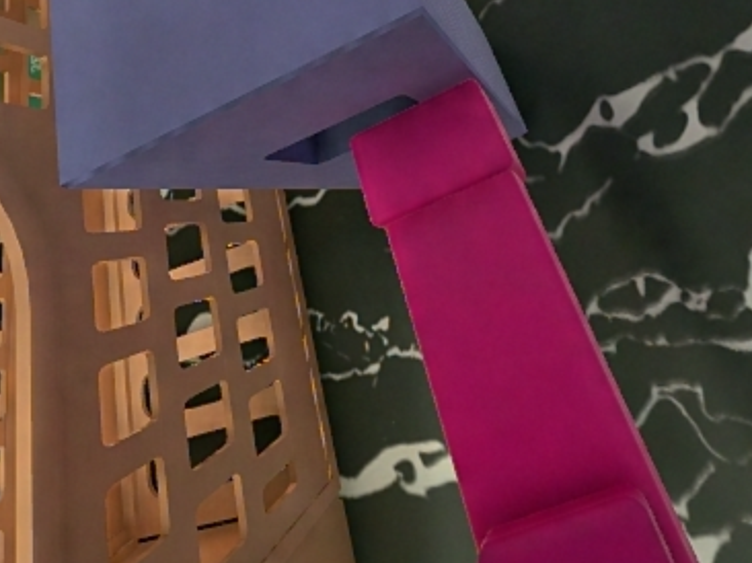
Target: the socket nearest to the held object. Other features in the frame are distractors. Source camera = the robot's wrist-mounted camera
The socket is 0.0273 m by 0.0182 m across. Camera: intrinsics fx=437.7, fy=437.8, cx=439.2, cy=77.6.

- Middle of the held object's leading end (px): (423, 119)
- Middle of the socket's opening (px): (354, 133)
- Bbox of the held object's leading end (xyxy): [344, 73, 493, 156]
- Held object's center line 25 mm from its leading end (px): (475, 260)
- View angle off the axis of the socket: 73.9°
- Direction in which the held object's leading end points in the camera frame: [-0.33, -0.81, 0.48]
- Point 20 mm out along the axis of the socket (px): (388, 245)
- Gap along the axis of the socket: 2.1 mm
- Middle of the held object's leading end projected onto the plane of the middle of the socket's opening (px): (419, 108)

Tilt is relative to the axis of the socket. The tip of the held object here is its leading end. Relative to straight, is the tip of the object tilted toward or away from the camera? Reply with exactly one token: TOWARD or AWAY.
AWAY

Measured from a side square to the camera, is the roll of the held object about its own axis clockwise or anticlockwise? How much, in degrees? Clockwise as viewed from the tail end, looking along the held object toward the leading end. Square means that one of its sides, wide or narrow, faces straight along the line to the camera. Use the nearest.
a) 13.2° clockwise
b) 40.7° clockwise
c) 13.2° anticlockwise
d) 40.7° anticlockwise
c

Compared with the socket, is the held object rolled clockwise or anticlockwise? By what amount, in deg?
Clockwise, 1.3°

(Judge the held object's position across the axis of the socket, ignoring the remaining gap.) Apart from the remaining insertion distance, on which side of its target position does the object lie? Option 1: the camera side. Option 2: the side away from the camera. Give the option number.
1
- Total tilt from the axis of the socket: 9.4°
